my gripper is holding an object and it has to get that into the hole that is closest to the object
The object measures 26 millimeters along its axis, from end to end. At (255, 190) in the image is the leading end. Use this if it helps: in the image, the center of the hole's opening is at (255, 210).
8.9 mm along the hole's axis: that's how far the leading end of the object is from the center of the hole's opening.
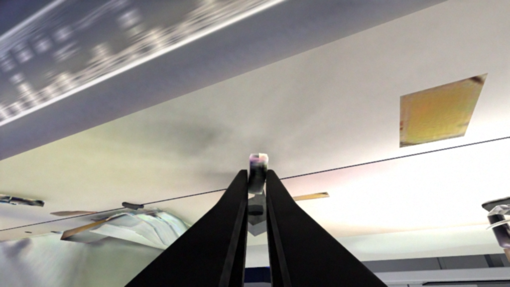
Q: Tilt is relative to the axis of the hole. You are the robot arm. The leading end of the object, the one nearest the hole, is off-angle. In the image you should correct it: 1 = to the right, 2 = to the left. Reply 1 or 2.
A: 1

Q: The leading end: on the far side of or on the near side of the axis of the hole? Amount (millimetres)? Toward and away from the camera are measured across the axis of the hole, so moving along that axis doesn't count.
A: 6.9 mm to the far side

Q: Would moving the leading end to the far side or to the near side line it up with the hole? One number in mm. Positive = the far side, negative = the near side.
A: -6.9
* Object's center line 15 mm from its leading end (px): (257, 172)

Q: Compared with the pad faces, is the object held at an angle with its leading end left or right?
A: Left
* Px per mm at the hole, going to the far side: 2.0
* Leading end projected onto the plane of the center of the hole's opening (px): (255, 196)

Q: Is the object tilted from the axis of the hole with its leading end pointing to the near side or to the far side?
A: Near side

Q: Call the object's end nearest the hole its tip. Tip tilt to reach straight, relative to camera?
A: 8° away from the camera.
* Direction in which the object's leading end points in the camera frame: [-0.06, 0.63, 0.77]
